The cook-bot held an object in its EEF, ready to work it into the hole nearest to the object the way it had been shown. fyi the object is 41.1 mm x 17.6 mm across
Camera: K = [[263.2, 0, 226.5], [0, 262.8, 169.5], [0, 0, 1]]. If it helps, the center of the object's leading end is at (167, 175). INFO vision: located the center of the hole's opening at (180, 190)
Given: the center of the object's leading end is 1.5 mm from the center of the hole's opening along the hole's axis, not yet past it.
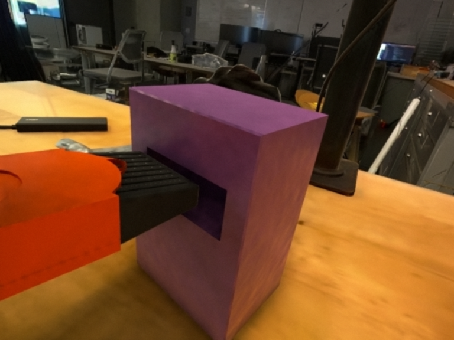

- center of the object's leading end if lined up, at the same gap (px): (177, 191)
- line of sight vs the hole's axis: 56°
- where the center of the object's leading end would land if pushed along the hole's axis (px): (170, 174)
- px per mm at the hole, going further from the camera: 1.5
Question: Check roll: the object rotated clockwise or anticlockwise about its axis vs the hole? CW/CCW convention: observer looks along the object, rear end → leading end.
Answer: anticlockwise
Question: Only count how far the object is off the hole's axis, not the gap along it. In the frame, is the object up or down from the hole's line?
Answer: It's up from the line in the frame.
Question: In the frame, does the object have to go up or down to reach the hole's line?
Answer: It has to go down in the frame.
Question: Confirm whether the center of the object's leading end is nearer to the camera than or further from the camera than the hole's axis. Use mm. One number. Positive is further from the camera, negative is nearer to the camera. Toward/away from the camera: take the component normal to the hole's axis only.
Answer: 2.5
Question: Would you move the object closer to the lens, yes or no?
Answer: Yes
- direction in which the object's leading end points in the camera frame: [0.69, -0.19, 0.70]
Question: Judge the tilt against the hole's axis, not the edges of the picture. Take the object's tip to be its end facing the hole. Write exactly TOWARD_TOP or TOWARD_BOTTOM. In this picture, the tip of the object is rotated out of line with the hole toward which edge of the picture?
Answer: TOWARD_BOTTOM
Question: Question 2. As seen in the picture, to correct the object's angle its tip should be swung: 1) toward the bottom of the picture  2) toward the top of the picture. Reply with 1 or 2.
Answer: 2
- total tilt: 5°
